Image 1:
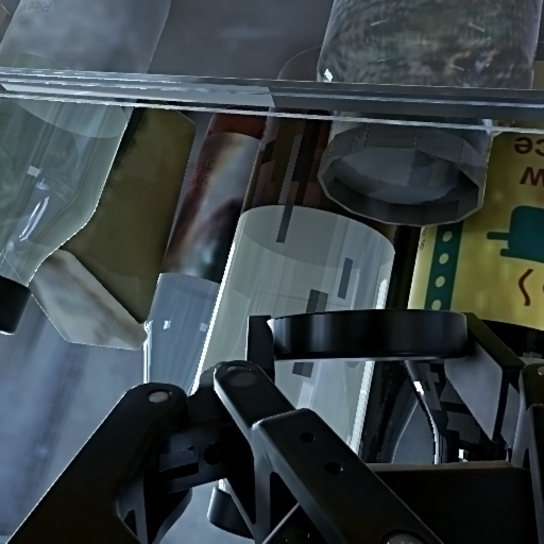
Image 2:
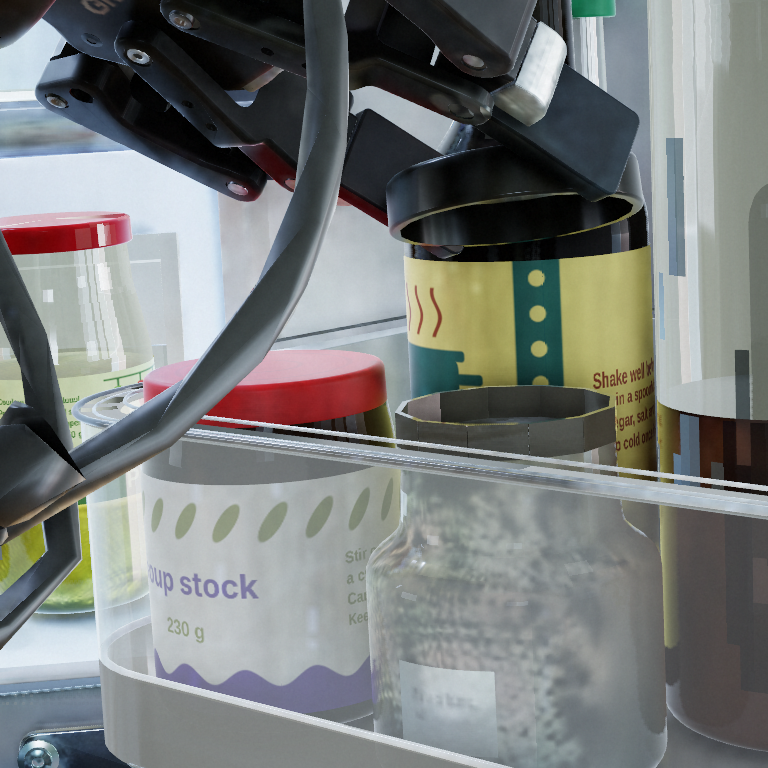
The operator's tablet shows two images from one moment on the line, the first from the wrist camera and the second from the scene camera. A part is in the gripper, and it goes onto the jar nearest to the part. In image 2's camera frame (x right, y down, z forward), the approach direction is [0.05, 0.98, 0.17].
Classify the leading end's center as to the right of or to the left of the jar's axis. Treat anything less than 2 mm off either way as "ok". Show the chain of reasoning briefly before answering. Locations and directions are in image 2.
Leading end at (516,221), jar at (506,403)
Gap along the axis ≈ 42.5 mm
Pushed straight on, it lands at (522,402)
Its miss has a component of 15.8 px to the right
Scale that way ≈ 4.28 px/mm
Offset = 15.8 / 4.28 = 3.7 mm
So: right

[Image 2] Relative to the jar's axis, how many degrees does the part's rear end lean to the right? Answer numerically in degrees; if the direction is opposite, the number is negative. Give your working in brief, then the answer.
Leading end at (516,221)
10 mm back along its center line: (511,178)
If it were straight, that would be at (514,177)
The difference has a component of 3.2 px to the left
At about 4.35 px/mm, that's 3.2 / 4.35 = 0.7 mm
Its rear end leans asin(0.7 / 10) = 4° that way, so its leading end points to the right
So: -4

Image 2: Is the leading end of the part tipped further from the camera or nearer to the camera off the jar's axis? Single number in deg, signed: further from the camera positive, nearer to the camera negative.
-16

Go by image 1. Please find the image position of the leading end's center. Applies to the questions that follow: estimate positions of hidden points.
(362,319)

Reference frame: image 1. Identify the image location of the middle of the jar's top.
(397,192)

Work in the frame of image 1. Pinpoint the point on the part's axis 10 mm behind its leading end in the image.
(364,353)

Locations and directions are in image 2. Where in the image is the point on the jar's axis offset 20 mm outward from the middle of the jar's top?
(503,318)

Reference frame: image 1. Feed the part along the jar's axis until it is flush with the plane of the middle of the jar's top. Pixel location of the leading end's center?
(389,194)

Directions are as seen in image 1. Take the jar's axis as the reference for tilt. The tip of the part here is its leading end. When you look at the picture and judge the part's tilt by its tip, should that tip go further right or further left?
The tip should go further right.

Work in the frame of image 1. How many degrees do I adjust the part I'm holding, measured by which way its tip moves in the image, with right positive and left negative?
14°

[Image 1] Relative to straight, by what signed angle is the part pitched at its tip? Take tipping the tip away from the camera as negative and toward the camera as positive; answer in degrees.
+8°

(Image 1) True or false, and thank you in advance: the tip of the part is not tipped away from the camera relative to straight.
True
